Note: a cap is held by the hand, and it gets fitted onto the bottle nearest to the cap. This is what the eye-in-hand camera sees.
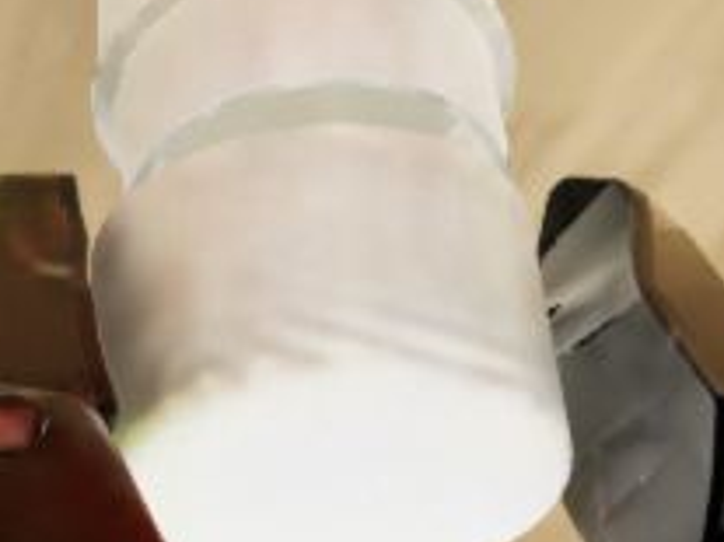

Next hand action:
Swing the cap's rear end 6.3° nearer to the camera, pivoting on its leading end. Move the cap 1.1 mm to the right. Then guide it straight on.

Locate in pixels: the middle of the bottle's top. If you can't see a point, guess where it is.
(318, 214)

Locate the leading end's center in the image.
(308, 257)

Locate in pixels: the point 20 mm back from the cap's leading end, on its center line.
(340, 498)

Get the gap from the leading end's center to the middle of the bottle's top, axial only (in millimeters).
3.7 mm

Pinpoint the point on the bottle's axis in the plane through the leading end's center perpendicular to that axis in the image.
(322, 251)

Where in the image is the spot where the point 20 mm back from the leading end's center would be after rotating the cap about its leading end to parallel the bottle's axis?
(334, 481)

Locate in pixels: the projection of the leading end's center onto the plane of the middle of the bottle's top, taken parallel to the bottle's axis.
(304, 219)
